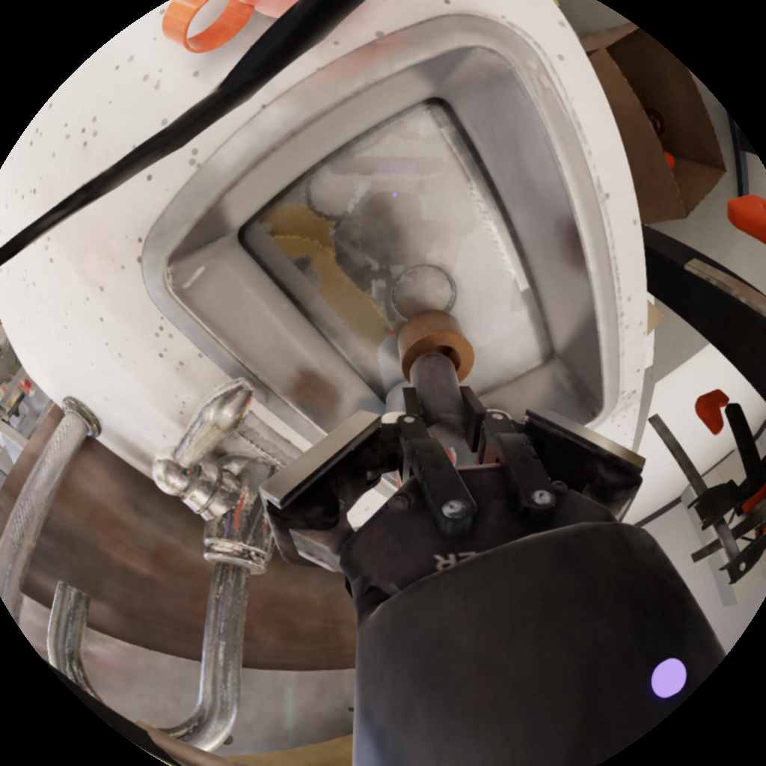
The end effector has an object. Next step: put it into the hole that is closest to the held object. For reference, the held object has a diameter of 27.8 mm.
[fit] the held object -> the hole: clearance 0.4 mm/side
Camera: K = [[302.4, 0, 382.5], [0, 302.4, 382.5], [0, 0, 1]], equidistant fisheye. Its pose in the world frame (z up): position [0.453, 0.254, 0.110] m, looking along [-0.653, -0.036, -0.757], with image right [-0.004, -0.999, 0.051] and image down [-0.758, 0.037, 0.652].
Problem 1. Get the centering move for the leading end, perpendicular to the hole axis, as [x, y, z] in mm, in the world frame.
[1.1, -4.9, 0.0]
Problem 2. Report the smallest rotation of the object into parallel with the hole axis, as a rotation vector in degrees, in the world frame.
[3, 1, 0]
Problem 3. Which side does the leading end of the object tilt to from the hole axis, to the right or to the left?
right
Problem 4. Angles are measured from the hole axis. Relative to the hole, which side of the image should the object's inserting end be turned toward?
Left
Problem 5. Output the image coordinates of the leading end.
[431, 367]
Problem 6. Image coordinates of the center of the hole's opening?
[438, 364]
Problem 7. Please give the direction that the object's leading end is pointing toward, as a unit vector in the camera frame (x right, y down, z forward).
[0.01, -0.67, 0.74]
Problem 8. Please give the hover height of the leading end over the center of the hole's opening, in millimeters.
2 mm
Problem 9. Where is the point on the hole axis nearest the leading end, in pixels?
[439, 365]
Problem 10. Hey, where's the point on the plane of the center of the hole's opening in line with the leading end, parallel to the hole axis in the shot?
[431, 365]
